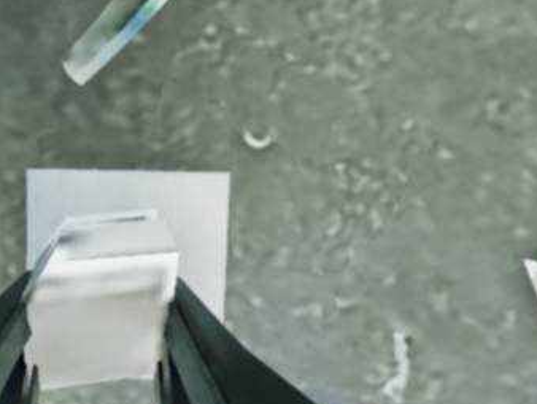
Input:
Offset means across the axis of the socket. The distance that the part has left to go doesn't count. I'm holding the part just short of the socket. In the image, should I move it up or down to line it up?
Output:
down
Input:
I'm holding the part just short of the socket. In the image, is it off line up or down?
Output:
up
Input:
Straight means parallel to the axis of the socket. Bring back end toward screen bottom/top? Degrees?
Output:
Toward screen top, 12°
